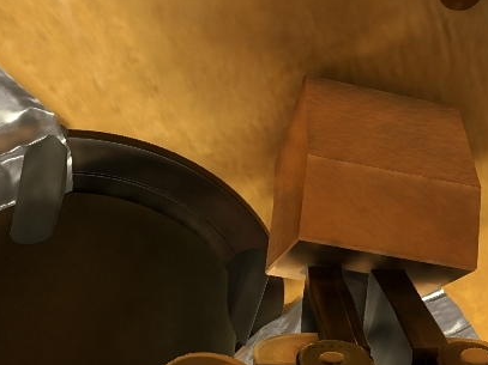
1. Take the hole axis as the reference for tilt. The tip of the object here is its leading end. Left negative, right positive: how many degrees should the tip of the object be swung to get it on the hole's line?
6°
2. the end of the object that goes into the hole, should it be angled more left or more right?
right
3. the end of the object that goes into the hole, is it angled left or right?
left
